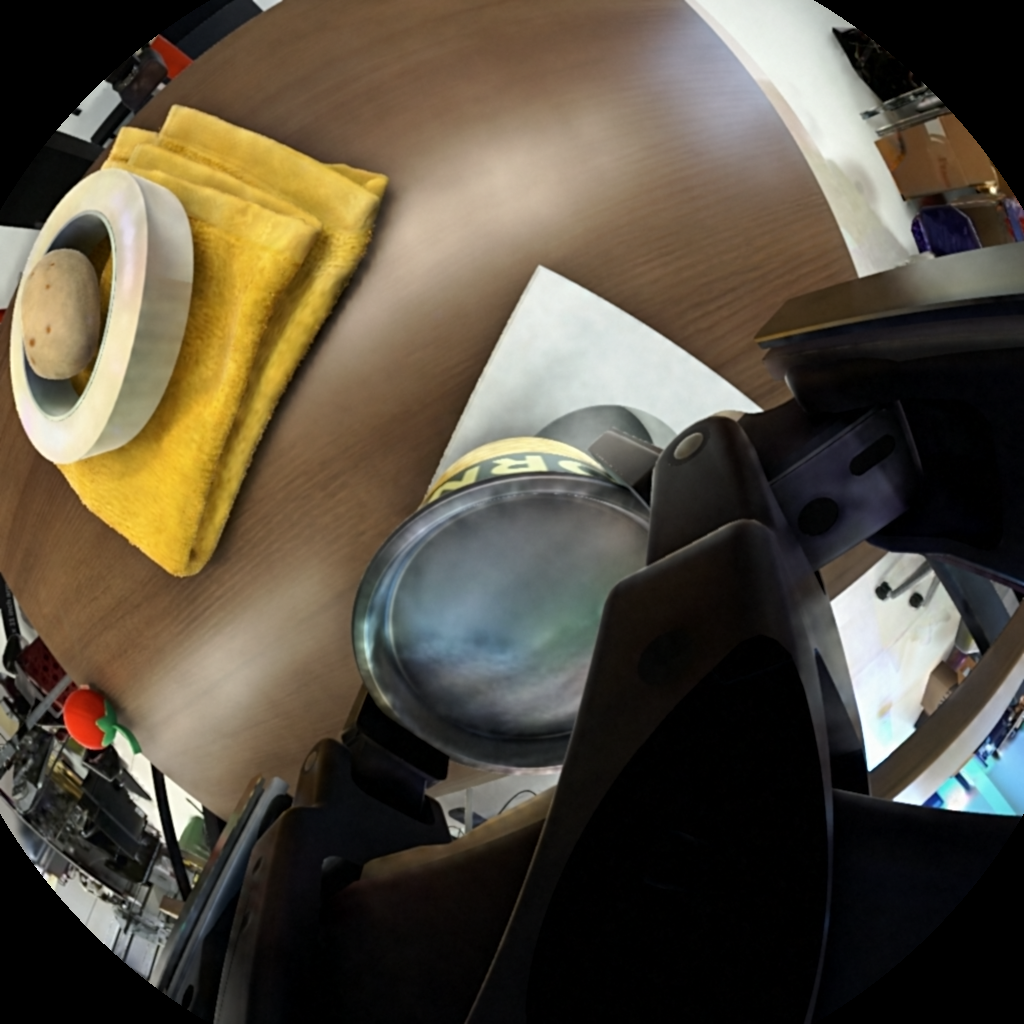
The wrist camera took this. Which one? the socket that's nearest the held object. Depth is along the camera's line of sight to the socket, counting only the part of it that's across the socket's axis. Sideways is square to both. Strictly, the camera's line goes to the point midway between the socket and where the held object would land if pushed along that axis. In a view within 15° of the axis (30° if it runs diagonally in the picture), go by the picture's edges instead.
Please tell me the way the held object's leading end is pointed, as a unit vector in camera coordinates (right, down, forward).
[-0.02, -0.30, 0.96]
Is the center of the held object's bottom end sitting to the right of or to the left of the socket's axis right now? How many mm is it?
Left, 26.2 mm
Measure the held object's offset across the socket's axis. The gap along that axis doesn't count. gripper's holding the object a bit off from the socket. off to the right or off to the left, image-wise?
to the left
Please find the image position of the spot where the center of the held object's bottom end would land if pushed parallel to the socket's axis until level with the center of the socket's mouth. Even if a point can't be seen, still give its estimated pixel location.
[524, 539]
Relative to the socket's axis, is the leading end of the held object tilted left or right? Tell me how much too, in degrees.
Right, 1 deg
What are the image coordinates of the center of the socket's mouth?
[606, 510]
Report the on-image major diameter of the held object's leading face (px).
210 px
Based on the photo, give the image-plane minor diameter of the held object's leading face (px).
195 px
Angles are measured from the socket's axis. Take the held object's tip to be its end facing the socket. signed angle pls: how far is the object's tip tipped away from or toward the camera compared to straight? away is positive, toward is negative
+4°
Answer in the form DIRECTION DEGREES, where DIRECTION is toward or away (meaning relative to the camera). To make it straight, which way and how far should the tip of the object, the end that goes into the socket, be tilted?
toward 4
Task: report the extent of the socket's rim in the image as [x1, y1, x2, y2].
[500, 404, 698, 599]
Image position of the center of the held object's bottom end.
[525, 544]
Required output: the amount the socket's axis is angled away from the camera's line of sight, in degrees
26 deg
